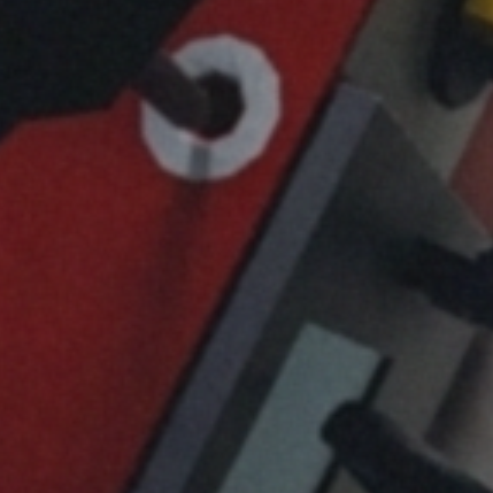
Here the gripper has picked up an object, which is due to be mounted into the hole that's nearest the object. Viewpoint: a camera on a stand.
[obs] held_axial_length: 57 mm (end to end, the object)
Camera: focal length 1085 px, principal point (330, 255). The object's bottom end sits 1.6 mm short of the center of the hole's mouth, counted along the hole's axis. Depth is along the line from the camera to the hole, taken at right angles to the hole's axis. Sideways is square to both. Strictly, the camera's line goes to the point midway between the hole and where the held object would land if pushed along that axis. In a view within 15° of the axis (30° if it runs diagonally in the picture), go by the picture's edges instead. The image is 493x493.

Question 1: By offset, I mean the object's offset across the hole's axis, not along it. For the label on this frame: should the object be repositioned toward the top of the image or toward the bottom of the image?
Top

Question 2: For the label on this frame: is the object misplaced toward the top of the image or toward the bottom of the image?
Bottom

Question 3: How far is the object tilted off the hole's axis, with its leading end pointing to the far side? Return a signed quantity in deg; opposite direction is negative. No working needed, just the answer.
0

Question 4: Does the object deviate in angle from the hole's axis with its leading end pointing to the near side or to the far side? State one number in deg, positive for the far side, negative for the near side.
0

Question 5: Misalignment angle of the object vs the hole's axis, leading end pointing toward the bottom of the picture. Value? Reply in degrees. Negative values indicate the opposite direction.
+3

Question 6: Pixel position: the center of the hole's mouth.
(209, 107)

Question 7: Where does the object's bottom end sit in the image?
(203, 122)

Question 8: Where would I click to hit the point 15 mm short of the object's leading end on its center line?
(156, 77)

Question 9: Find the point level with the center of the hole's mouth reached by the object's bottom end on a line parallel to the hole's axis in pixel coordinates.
(208, 125)

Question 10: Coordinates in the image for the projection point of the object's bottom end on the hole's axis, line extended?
(204, 103)
